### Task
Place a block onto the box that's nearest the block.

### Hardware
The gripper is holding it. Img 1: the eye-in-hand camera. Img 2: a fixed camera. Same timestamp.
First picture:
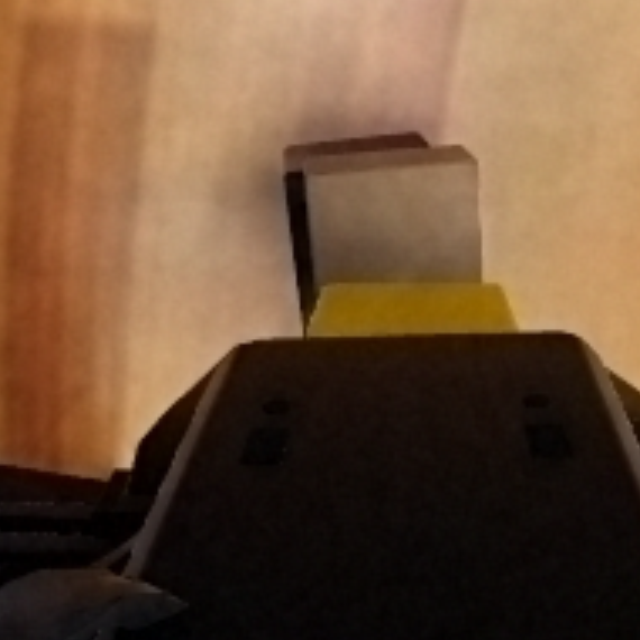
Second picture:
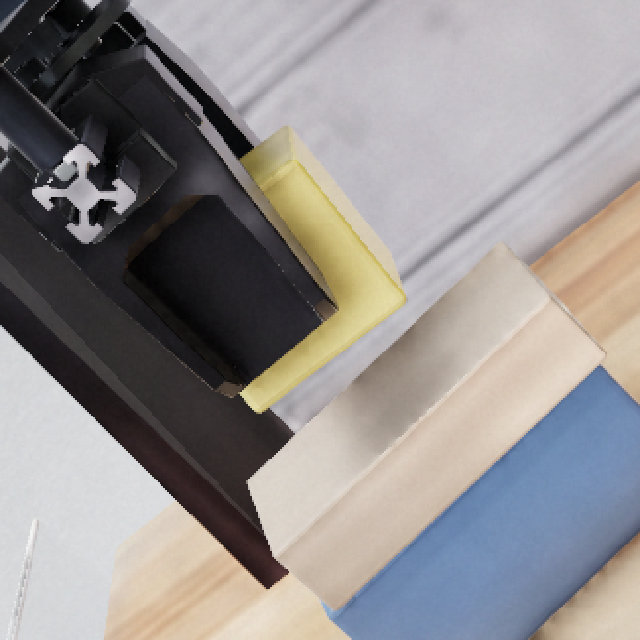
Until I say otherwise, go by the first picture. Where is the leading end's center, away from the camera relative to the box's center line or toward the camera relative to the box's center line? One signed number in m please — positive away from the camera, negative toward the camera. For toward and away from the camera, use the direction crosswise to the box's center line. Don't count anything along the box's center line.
0.000
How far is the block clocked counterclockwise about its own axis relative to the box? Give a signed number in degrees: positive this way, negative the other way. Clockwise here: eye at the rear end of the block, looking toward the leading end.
-3
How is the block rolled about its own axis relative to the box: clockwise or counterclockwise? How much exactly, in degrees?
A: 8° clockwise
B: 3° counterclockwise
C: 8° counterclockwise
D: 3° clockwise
D
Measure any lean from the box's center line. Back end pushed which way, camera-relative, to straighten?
Away from the camera.
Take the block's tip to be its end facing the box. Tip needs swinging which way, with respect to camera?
Toward the camera.
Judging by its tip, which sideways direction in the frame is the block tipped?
Right
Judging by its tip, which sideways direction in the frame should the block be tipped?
Left
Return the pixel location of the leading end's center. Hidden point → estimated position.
(413, 373)
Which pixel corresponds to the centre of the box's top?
(403, 338)
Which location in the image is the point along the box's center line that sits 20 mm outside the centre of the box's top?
(418, 387)
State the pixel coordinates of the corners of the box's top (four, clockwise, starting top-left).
(302, 174), (480, 159), (489, 478), (335, 496)
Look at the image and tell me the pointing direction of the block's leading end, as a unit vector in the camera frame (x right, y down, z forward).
[-0.03, -0.31, 0.95]
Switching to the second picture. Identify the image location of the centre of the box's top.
(390, 392)
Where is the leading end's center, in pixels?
(328, 333)
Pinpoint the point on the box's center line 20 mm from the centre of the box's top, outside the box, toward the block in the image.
(306, 311)
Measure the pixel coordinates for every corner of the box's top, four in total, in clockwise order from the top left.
(244, 481), (500, 237), (550, 294), (271, 558)
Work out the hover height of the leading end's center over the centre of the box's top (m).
0.015
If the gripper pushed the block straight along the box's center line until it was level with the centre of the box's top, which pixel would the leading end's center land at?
(389, 392)
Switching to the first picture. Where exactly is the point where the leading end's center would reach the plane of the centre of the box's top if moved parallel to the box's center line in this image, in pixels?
(402, 338)
